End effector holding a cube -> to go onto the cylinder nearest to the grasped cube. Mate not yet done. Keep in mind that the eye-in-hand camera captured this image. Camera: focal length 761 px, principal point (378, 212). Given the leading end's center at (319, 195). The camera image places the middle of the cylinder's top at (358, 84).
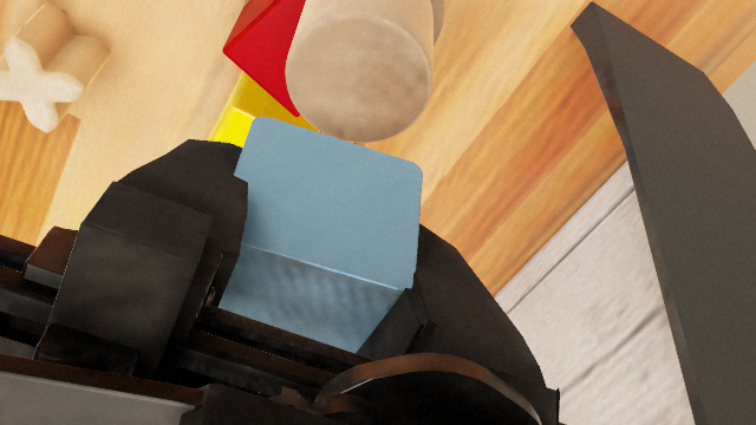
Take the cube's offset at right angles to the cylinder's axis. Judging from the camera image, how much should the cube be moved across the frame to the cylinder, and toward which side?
3.2 mm toward the right

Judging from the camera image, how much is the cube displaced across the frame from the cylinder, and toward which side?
3.2 mm toward the left

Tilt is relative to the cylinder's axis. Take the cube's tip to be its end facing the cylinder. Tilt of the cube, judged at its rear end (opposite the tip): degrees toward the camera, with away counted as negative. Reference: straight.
-6°

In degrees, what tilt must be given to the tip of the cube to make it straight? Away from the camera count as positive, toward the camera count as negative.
+6°

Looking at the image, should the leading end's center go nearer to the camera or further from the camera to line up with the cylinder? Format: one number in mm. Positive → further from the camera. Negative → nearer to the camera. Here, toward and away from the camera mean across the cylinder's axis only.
-13.5

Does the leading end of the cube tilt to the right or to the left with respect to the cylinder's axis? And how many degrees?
0°

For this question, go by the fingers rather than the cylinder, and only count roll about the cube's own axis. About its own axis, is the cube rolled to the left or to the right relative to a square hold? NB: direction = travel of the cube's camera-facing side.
Left
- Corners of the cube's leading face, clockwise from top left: (256, 112), (422, 164), (372, 265), (226, 224)
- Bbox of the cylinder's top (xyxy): [284, 15, 431, 145]
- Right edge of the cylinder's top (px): (430, 99)
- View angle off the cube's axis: 44°
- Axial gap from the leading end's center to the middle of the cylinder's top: 19.0 mm
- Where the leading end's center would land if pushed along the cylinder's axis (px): (331, 138)
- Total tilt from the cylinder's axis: 6°
